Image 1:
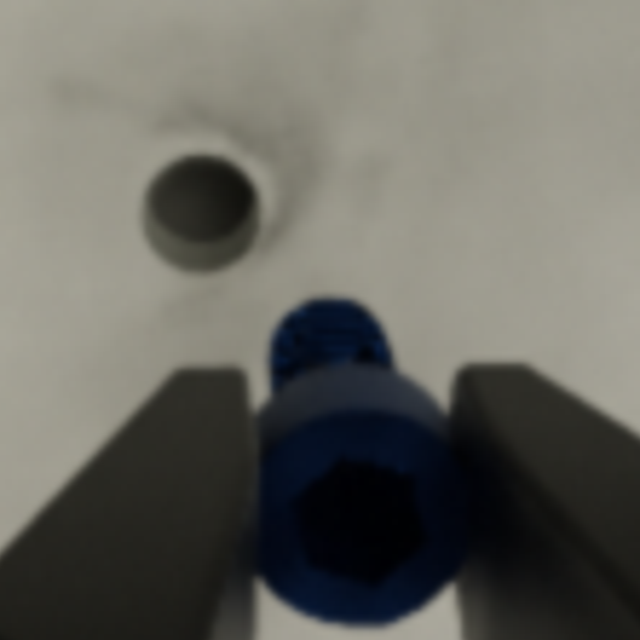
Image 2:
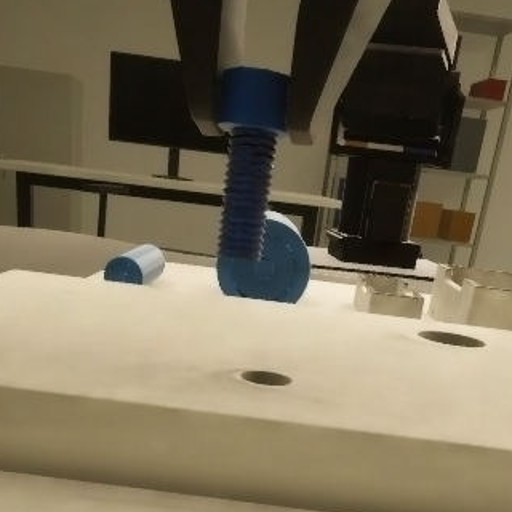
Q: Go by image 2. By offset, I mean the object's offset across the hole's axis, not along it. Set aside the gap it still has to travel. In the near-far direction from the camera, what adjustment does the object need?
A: Move it nearer the camera.
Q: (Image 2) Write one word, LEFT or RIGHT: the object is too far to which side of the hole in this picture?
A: LEFT
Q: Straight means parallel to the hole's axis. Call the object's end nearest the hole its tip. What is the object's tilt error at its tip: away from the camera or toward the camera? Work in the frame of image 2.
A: The tip is off by 6.0° toward the camera.
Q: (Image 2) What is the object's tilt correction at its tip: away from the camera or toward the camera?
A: The tip needs 6.0° away from the camera.
